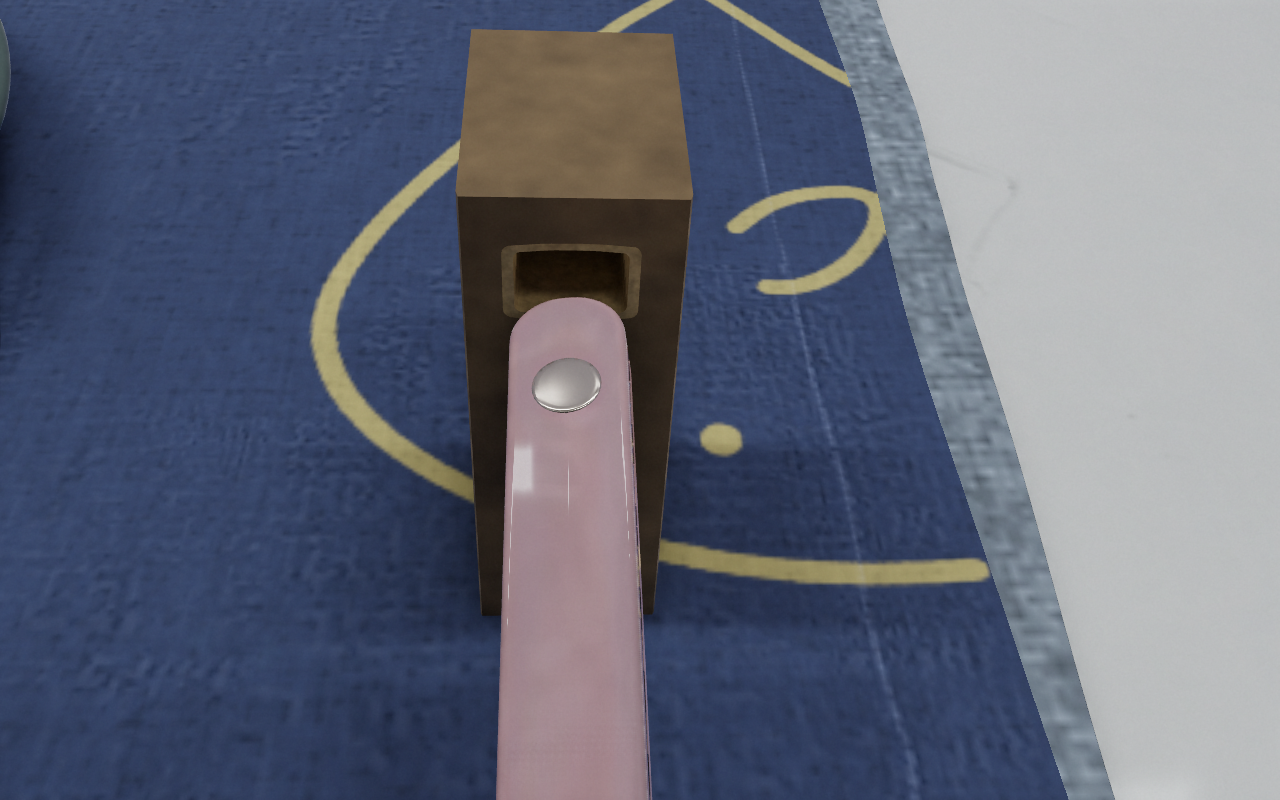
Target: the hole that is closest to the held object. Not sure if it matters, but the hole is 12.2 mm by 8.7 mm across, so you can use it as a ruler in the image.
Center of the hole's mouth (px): x=571, y=283
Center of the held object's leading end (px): x=570, y=318
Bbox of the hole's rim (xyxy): [512, 249, 630, 314]
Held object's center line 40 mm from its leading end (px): x=575, y=684
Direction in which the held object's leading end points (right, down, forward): [-0.04, -0.79, 0.61]
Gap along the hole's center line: 7.8 mm
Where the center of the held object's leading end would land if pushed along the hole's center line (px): x=570, y=270
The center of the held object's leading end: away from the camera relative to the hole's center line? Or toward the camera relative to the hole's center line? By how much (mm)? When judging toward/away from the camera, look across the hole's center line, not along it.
Toward, 1.7 mm
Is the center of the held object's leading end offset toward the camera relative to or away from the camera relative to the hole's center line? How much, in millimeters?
Toward, 1.7 mm
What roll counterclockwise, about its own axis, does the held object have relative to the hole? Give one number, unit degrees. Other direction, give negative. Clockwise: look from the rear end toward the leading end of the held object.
8
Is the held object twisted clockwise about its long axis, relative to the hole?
No
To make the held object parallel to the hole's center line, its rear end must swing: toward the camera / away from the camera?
Toward
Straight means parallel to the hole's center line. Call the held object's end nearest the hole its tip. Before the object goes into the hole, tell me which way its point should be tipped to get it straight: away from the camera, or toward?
Away
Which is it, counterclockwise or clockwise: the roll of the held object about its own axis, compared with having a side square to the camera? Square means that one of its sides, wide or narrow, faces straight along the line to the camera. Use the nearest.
Counterclockwise
